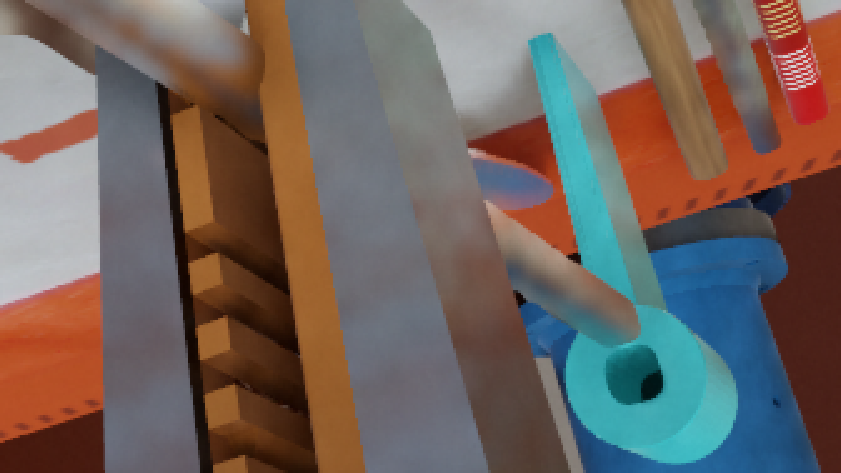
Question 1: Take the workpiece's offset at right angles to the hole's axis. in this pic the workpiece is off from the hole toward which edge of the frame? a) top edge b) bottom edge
a
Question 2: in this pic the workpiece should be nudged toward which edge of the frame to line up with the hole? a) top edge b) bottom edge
b
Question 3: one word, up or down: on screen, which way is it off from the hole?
up
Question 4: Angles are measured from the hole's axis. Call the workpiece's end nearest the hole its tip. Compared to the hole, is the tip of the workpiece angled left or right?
Right.
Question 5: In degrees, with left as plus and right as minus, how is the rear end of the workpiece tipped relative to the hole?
+2°
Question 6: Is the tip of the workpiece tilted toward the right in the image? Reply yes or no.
yes
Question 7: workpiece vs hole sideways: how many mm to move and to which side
3 mm, left
